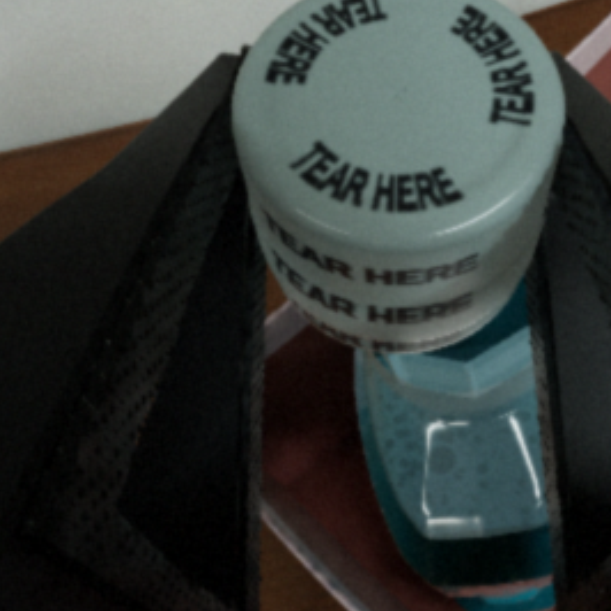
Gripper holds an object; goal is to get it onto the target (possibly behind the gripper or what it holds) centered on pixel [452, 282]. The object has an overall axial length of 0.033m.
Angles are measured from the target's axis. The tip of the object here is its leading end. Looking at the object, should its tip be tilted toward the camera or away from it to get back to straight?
toward

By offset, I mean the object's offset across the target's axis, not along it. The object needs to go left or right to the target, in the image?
Right

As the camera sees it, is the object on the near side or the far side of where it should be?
the far side

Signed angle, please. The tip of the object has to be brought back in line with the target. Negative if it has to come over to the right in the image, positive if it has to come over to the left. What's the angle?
-7°

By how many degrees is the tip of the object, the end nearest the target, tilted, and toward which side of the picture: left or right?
7° to the left

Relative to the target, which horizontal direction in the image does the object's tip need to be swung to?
Right
